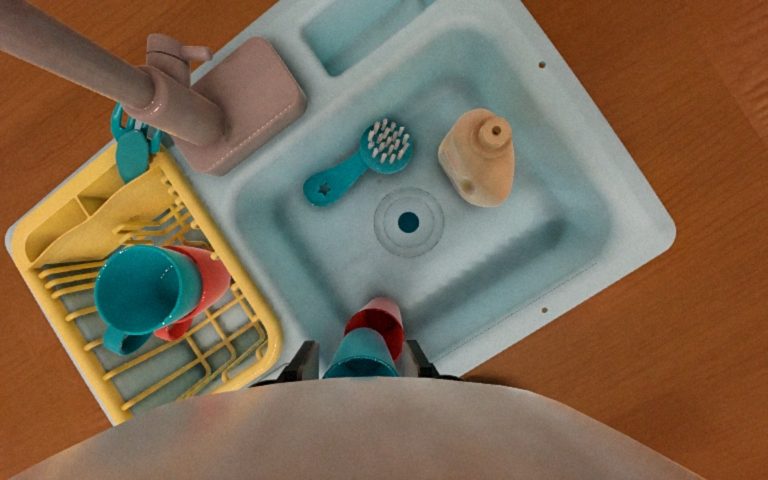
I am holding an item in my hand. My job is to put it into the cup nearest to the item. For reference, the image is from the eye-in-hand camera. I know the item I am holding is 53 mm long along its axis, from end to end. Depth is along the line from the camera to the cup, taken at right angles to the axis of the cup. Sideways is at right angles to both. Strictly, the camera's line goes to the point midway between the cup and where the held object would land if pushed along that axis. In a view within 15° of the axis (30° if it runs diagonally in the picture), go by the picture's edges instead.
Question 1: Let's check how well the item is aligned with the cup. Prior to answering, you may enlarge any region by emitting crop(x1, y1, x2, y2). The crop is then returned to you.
crop(300, 270, 430, 400)
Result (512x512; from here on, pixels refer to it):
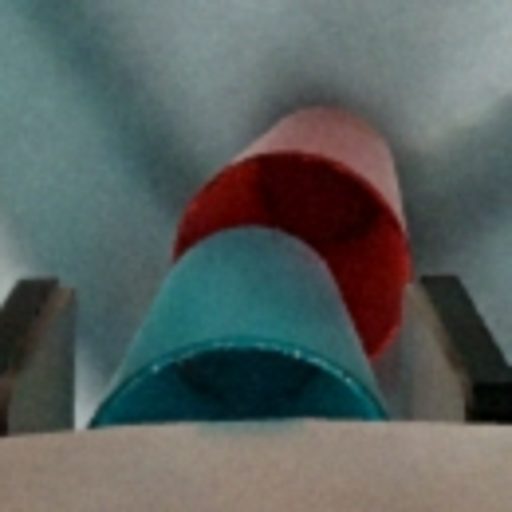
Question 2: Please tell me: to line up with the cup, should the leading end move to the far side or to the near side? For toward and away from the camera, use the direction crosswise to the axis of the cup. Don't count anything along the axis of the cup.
Near side
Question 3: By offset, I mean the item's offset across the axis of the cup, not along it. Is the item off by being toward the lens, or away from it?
Away from the lens, 8 mm.
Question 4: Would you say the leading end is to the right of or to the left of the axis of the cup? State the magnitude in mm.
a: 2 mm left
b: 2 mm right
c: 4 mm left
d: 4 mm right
c
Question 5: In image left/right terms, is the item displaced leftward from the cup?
Yes
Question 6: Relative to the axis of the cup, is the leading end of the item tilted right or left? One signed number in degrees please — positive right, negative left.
-8
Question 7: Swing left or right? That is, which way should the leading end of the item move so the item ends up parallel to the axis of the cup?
Right
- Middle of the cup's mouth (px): (290, 271)
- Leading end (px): (250, 316)
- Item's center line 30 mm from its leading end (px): (244, 408)
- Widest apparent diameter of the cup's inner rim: 230 px
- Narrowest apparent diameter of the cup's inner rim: 218 px
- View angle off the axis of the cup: 23°
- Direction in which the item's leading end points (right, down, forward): [-0.05, -0.04, 1.00]
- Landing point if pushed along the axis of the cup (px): (254, 305)
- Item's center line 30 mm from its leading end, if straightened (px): (212, 408)
